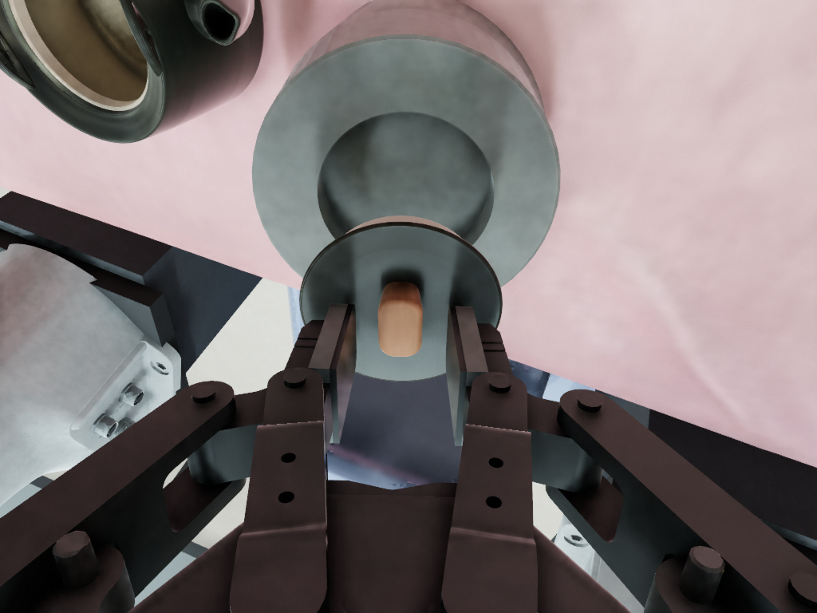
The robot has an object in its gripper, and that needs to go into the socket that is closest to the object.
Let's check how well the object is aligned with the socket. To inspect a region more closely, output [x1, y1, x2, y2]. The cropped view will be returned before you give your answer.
[170, 40, 590, 460]
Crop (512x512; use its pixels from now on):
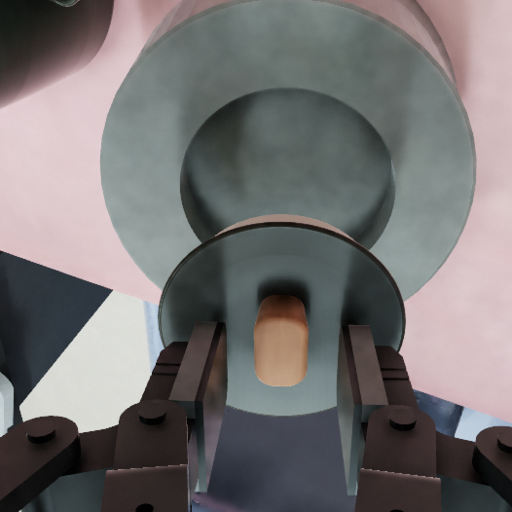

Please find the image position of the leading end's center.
(282, 297)

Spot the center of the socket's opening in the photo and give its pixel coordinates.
(287, 194)

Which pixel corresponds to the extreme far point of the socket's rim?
(283, 282)

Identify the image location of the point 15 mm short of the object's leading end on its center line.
(281, 335)

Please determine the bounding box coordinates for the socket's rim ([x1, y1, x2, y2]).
[180, 87, 395, 282]

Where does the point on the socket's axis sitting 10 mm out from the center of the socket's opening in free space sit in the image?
(286, 212)

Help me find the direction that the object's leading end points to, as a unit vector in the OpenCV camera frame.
[0.01, -0.63, 0.78]

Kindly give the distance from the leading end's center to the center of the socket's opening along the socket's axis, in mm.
32.4

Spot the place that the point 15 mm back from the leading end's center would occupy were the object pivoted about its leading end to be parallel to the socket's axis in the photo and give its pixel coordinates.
(281, 334)

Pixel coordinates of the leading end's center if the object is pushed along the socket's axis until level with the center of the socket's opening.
(286, 232)

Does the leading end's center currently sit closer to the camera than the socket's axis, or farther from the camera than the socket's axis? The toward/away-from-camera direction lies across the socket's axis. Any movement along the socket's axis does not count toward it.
farther

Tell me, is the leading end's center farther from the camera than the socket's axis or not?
yes

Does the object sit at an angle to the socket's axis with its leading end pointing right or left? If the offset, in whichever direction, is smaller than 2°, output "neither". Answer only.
neither
